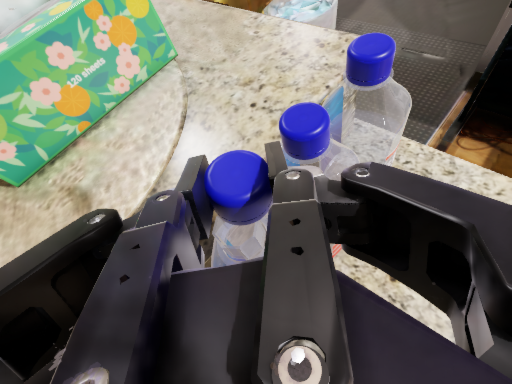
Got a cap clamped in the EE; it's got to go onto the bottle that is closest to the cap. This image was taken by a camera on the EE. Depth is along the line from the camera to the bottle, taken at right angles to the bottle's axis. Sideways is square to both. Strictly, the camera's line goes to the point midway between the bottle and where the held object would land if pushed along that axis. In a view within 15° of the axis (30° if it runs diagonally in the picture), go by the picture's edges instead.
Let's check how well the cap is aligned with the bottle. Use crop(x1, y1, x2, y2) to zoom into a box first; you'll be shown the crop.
crop(160, 100, 310, 250)
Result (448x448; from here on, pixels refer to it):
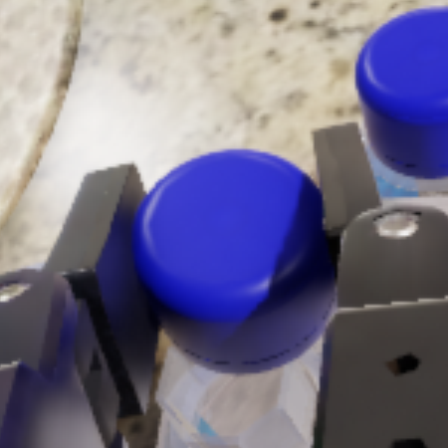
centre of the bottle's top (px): [224, 377]
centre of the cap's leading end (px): [247, 292]
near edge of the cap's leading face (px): [294, 361]
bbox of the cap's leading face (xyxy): [158, 218, 337, 375]
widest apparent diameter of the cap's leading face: 182 px
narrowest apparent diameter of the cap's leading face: 154 px
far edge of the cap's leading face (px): [205, 231]
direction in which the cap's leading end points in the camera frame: [0.11, 0.52, 0.85]
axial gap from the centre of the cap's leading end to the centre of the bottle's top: 7 mm
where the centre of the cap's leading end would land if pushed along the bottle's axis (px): [258, 312]
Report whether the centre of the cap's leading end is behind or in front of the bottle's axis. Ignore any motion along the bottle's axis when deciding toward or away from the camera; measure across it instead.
behind
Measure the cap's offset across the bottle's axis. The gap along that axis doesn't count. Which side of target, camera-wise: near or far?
Far.
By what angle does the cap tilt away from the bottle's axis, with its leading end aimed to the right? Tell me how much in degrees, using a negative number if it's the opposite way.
-7
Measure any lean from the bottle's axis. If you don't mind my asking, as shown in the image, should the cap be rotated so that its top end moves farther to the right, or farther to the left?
Its top end should move 7° farther to the left.
